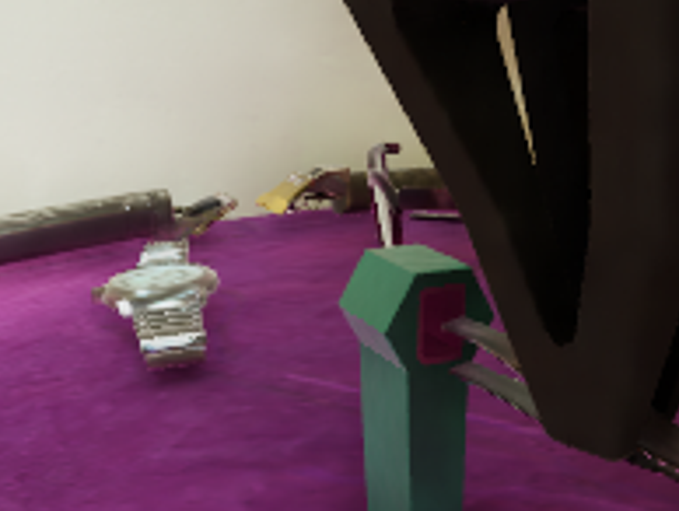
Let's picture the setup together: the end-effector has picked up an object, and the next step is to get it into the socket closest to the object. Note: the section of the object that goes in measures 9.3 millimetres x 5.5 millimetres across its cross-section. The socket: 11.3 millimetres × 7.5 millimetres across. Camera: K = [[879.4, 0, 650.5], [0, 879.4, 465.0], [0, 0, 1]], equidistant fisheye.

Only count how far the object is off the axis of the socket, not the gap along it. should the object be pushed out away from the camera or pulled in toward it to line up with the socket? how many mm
pulled in toward the camera, 3.0 mm
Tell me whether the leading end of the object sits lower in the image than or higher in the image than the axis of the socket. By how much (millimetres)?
Lower, 1.8 mm
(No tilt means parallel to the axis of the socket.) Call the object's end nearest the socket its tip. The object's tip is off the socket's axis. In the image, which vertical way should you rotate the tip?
Up
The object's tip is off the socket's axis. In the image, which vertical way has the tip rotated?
Down
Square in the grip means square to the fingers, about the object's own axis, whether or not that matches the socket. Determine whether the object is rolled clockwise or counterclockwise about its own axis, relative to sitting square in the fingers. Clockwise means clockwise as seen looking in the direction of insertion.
Counterclockwise
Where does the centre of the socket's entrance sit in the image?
[441, 324]
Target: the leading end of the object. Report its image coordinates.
[455, 344]
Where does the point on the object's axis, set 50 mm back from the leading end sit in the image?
[670, 448]
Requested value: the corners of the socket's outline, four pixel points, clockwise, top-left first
[423, 294], [462, 289], [459, 353], [421, 360]
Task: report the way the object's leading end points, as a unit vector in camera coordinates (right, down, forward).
[-0.70, -0.36, 0.61]
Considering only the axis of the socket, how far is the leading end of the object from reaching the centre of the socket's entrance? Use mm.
1.9 mm
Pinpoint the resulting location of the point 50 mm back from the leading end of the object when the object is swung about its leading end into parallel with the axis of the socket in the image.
[658, 462]
